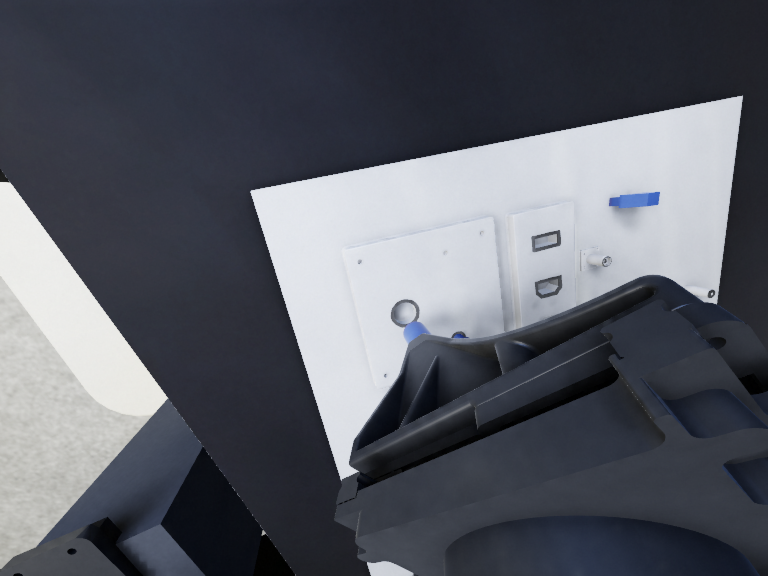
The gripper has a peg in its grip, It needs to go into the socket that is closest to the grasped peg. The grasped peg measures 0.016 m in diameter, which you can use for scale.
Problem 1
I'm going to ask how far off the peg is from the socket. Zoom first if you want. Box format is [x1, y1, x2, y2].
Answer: [380, 280, 480, 380]
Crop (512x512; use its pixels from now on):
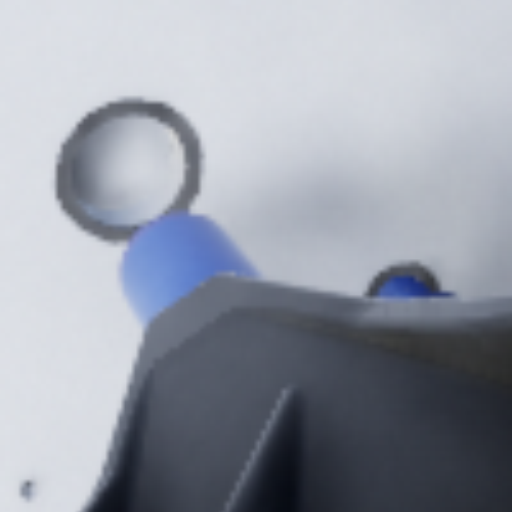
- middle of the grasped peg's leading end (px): [177, 269]
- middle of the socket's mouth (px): [129, 172]
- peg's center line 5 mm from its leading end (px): [188, 283]
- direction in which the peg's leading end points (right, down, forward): [-0.17, -0.23, 0.96]
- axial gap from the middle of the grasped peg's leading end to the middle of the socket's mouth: 21.4 mm
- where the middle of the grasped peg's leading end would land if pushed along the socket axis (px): [136, 211]
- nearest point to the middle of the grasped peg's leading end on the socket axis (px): [170, 226]
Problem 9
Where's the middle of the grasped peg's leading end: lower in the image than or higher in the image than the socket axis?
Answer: lower
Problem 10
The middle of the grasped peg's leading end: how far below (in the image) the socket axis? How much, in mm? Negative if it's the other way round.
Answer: 6.0
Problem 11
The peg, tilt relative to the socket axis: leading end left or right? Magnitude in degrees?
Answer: 1 degree right
